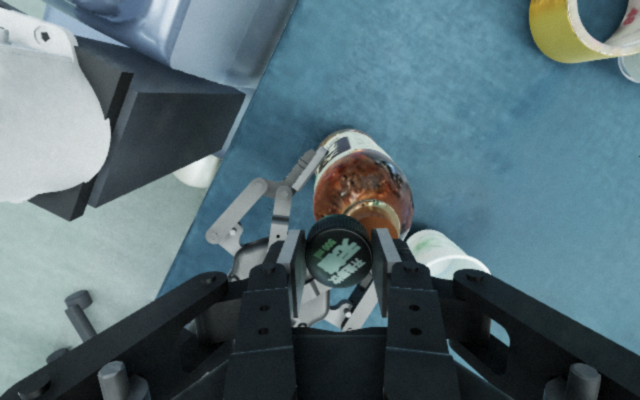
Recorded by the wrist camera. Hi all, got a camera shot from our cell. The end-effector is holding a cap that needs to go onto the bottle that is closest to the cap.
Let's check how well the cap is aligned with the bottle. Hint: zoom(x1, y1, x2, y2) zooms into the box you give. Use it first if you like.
zoom(230, 130, 430, 330)
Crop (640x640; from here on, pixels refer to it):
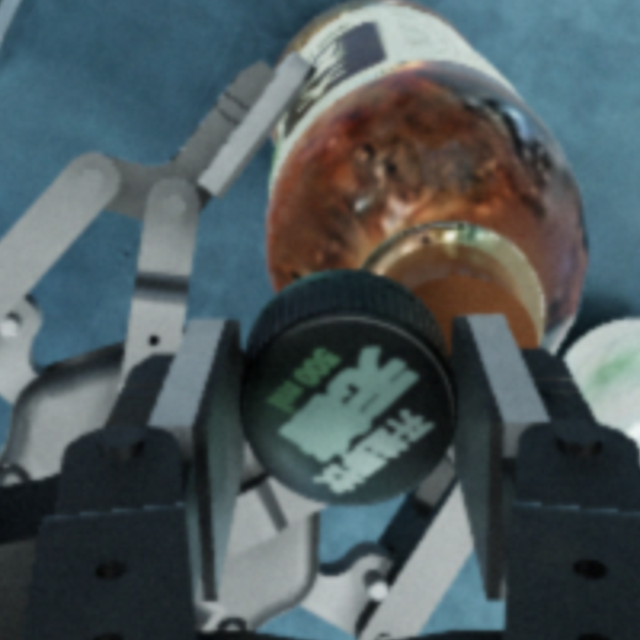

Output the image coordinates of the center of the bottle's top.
(456, 353)

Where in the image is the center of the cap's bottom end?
(345, 364)

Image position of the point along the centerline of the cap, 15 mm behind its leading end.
(346, 409)

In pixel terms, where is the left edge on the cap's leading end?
(245, 375)

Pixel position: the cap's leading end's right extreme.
(448, 352)

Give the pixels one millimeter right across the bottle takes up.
6.6

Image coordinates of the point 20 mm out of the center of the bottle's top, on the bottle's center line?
(470, 412)

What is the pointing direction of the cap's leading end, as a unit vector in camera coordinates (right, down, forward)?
[0.05, -0.29, 0.96]

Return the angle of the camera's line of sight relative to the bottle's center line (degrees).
24.0 degrees

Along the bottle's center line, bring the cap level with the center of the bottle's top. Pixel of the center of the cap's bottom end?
(345, 354)
